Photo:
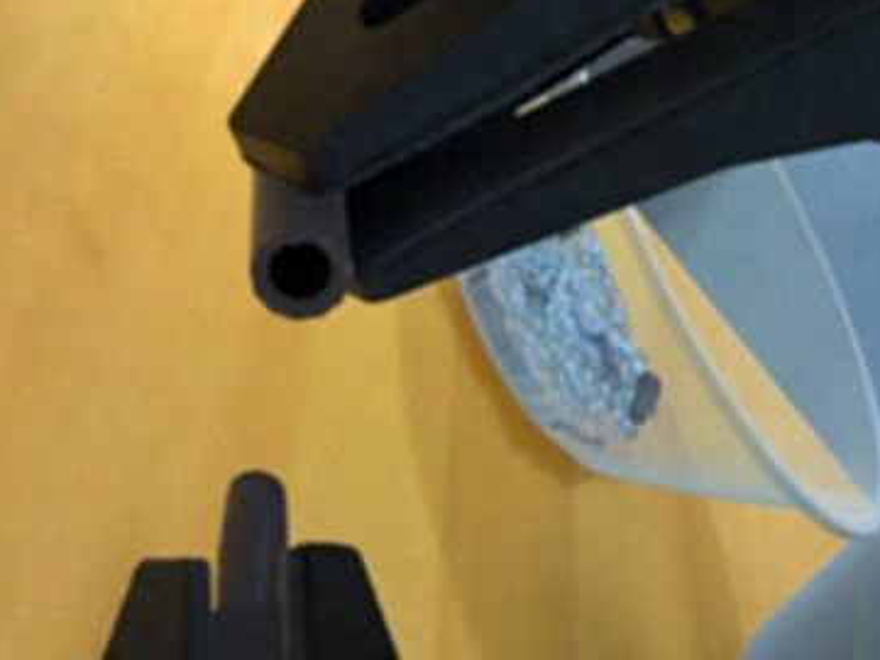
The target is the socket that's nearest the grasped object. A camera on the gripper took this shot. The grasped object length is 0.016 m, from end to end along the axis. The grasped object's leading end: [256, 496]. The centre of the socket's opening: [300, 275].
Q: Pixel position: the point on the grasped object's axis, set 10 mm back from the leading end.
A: [250, 609]

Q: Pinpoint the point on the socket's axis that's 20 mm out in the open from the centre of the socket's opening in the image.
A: [300, 446]

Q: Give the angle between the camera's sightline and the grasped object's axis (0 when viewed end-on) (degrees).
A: 41

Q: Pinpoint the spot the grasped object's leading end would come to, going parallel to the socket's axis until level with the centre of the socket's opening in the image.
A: [261, 367]

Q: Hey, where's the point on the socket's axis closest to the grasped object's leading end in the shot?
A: [300, 393]

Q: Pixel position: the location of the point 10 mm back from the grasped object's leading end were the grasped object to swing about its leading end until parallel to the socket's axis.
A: [251, 608]

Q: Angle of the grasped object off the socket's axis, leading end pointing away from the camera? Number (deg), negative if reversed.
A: 0

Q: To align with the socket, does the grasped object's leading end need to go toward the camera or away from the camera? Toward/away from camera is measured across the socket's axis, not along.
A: Toward

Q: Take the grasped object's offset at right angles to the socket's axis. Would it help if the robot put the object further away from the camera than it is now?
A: No

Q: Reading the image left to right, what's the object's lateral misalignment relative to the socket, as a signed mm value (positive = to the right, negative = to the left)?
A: -3.1 mm

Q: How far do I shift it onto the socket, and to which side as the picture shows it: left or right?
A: 3.1 mm to the right
